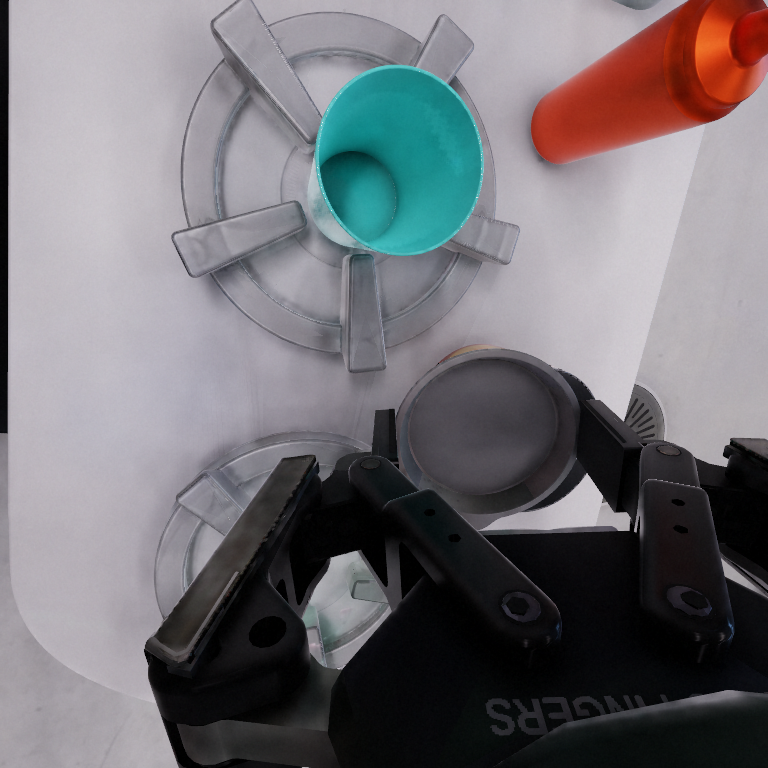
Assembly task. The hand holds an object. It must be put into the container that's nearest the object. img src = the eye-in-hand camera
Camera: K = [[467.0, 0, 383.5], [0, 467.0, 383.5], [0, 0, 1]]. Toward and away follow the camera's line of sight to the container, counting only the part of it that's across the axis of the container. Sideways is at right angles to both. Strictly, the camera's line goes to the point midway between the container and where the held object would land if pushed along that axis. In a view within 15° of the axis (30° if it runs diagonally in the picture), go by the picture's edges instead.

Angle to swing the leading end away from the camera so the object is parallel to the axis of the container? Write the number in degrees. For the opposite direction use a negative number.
-8

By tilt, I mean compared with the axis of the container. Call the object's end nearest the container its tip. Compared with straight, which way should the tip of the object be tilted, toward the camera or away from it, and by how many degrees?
Toward the camera, 8°

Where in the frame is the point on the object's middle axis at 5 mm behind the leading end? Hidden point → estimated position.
(484, 435)

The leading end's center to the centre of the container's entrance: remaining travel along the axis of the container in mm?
10.2 mm

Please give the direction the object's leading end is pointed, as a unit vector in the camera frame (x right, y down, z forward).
[-0.01, -0.35, 0.94]

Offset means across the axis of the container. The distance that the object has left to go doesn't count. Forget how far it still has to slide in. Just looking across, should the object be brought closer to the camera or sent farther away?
farther away

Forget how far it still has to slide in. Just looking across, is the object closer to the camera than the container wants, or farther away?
closer

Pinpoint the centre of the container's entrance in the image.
(535, 442)

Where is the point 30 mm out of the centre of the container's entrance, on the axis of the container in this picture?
(584, 473)

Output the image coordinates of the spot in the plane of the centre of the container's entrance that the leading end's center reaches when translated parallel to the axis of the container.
(470, 420)

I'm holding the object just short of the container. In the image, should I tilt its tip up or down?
Down

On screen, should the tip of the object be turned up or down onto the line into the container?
down

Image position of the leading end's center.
(481, 429)
